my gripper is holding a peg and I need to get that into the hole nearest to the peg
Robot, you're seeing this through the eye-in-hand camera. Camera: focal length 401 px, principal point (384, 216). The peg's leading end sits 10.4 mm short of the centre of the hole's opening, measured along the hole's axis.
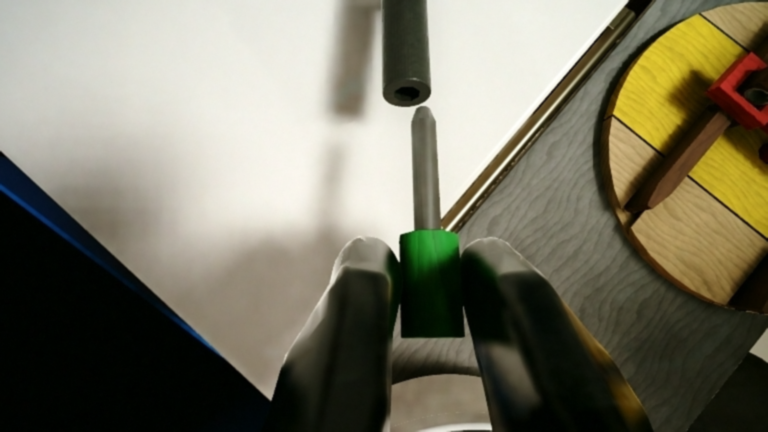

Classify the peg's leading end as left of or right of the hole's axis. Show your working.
Leading end at (422, 108), hole at (406, 94)
Gap along the axis ≈ 10.4 mm
Pushed straight in, it lands at (421, 78)
Its miss has a component of 15.0 px right
Scale that way ≈ 3.25 px/mm
Offset = 15.0 / 3.25 = 4.6 mm
Answer: right
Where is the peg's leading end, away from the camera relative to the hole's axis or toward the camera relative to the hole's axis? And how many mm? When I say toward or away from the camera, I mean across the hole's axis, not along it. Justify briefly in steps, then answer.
Leading end at (422, 108), hole at (406, 94)
Gap along the axis ≈ 10.4 mm
Pushed straight in, it lands at (421, 78)
Its miss has a component of 15.0 px toward the camera
Scale that way ≈ 1.89 px/mm
Offset = 15.0 / 1.89 = 7.9 mm
Answer: toward, 7.9 mm
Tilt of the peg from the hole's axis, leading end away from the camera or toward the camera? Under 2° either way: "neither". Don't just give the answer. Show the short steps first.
If it were straight, the peg would be seen about 59° from end-on
It's seen about 58° from end-on
Its back end leans 59 - 58 = 1° toward the camera, so its leading end points away from the camera
Answer: neither
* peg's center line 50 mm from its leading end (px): (429, 280)
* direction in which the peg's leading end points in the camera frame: [-0.01, -0.95, 0.30]
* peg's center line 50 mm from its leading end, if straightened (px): (429, 281)
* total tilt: 1°
